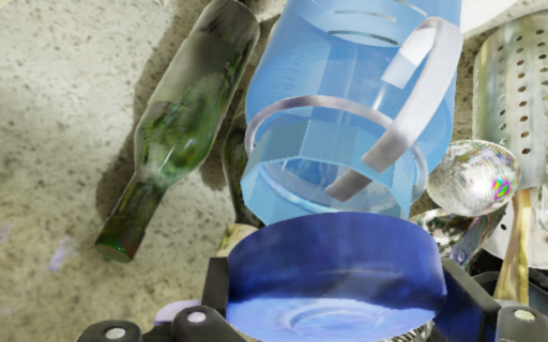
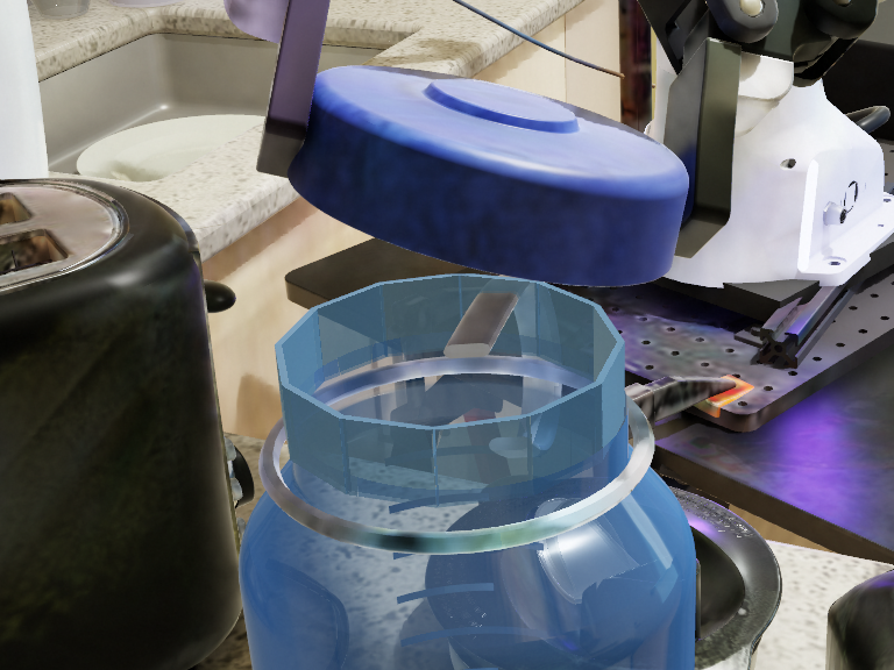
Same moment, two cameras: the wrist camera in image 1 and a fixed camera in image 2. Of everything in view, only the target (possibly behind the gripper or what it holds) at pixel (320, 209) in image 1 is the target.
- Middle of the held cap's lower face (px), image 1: [331, 261]
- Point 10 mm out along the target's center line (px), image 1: [315, 231]
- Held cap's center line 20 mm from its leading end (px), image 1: [336, 317]
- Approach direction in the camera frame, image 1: [0.26, -0.79, 0.55]
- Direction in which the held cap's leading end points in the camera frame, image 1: [-0.02, -0.80, 0.60]
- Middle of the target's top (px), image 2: [446, 343]
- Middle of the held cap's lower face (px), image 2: [480, 218]
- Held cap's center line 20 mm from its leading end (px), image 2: [505, 116]
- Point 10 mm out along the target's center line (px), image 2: [443, 295]
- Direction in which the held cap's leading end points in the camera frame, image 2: [-0.22, 0.91, 0.36]
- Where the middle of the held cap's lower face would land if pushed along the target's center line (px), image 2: [484, 328]
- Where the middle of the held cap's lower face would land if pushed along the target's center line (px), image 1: [342, 207]
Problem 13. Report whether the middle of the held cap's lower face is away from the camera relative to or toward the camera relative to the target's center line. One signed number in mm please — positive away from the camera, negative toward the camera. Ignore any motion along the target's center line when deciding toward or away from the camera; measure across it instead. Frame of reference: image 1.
-5
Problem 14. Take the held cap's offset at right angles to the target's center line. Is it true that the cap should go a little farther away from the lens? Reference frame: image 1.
Yes
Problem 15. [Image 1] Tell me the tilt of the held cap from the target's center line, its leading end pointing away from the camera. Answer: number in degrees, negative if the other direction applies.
2.5
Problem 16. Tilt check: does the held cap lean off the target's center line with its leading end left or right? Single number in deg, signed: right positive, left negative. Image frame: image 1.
-16.1
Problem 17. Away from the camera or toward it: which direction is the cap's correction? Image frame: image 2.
Toward the camera.
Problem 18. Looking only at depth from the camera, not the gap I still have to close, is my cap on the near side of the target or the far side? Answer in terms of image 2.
It's on the far side.
